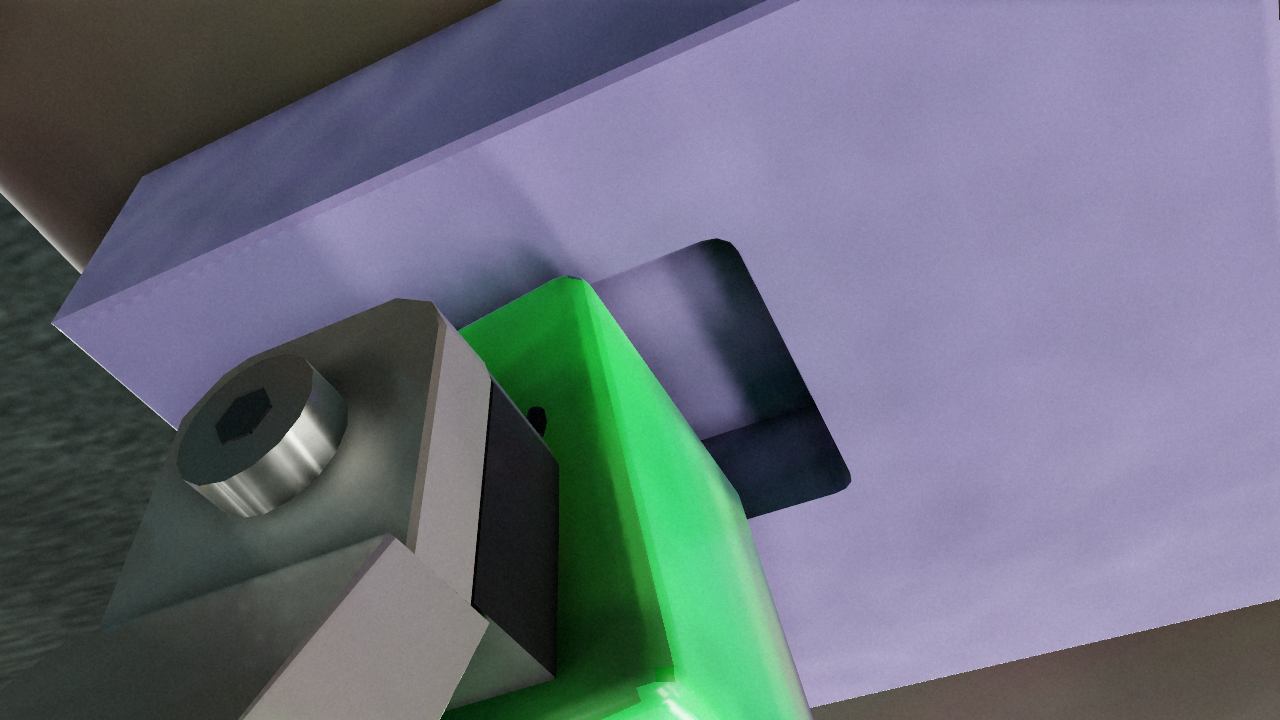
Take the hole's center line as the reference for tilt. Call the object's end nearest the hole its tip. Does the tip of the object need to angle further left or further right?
Further right
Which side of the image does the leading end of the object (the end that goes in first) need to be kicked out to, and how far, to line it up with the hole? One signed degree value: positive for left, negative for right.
-9.9°
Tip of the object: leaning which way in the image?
Left
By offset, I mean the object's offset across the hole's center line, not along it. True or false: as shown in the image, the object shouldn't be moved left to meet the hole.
True
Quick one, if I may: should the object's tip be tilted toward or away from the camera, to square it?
Toward
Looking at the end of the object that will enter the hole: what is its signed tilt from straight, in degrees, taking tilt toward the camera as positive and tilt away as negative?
-2.8°
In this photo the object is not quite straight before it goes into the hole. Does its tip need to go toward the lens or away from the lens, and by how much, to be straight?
Toward the lens, 2.8°
